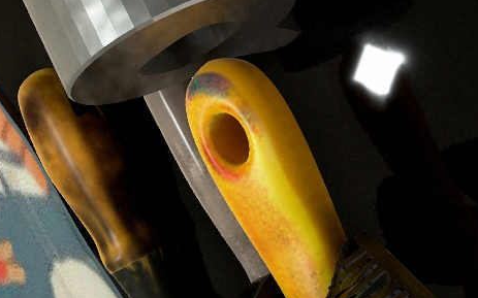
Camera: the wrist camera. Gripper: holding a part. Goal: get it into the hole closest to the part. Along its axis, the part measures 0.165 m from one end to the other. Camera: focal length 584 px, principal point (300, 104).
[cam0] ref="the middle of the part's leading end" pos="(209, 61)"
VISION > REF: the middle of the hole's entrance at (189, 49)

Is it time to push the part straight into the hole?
Not yet. Shift the part 2.4 mm left and 2.8 mm toward the camera. Then push it straight in.
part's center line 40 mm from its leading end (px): (303, 245)
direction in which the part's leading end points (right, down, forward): [-0.46, -0.88, 0.11]
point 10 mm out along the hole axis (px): (212, 95)
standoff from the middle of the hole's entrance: 3.1 mm
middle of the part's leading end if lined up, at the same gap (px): (196, 63)
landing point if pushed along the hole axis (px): (202, 47)
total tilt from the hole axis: 1°
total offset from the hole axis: 3.7 mm
